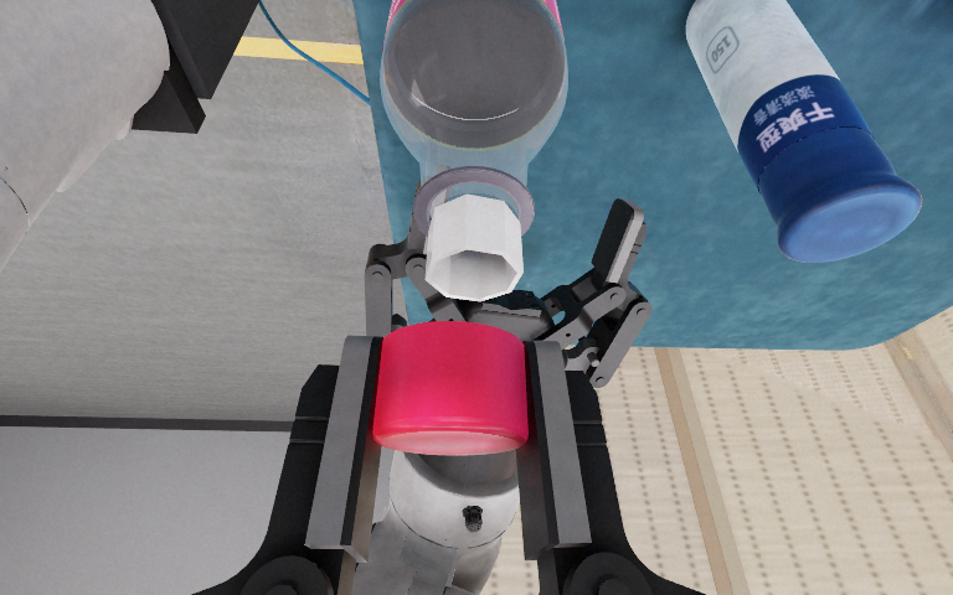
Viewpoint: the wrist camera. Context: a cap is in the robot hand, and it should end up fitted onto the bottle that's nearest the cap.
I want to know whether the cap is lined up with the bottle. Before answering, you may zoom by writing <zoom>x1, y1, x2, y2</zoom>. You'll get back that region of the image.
<zoom>260, 160, 610, 510</zoom>
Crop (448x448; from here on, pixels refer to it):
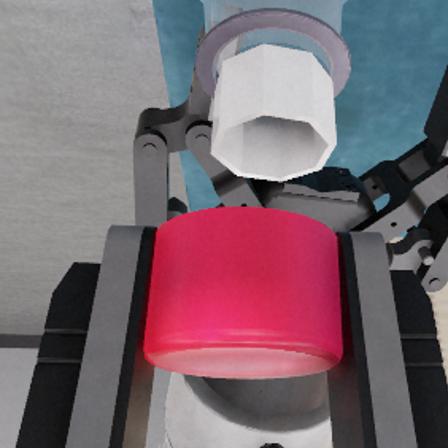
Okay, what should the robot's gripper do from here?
Tilt the cap's tail end 4° closer to the camera, pivoting on its leading end. Move the cap 4.3 mm right and 5.9 mm farther from the camera. Then slide it straight on.
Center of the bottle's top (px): [272, 148]
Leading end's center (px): [246, 244]
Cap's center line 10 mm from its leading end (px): [244, 304]
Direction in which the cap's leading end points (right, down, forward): [0.01, -0.89, 0.46]
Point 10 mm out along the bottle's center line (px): [272, 193]
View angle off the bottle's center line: 56°
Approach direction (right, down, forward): [0.00, -0.85, 0.53]
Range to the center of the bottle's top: 11.3 cm
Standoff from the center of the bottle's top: 23.1 mm
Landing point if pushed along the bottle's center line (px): [250, 130]
